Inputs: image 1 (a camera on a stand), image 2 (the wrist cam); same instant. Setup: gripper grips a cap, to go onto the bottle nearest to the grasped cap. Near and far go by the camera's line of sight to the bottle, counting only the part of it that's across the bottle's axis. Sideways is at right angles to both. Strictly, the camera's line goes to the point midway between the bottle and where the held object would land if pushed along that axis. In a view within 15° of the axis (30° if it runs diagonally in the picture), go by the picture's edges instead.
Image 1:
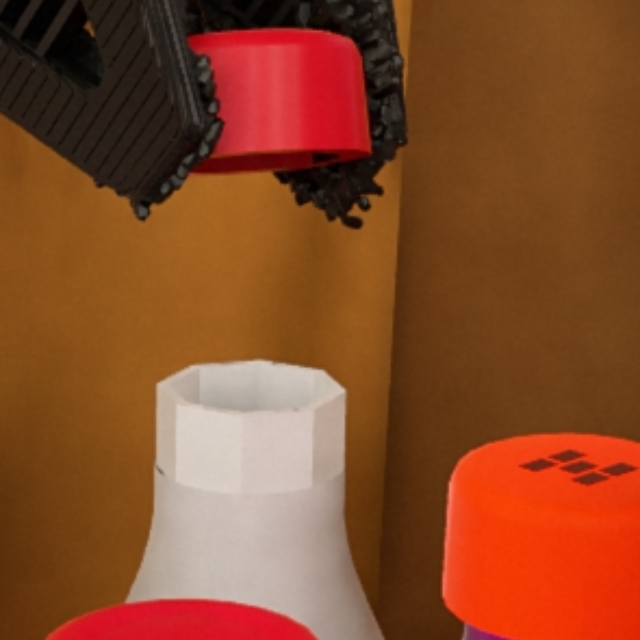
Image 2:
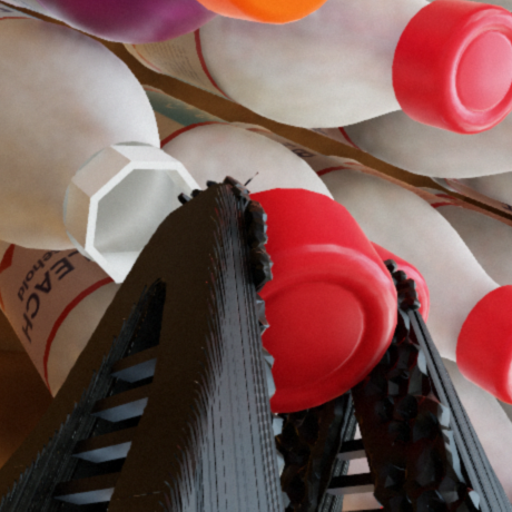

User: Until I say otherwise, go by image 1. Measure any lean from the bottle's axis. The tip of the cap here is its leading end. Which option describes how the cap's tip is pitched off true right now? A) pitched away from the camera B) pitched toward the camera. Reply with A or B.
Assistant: B
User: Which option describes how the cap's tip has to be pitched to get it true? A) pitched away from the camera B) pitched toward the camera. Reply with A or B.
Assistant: A
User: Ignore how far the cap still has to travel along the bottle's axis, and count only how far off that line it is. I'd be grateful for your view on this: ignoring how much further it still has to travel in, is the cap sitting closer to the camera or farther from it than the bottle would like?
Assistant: closer
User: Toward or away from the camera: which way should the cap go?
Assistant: Away from the camera
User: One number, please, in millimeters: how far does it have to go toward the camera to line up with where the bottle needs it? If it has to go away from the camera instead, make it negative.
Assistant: -6.3 mm
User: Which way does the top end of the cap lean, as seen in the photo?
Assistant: Left
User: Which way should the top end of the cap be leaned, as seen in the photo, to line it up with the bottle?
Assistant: Right
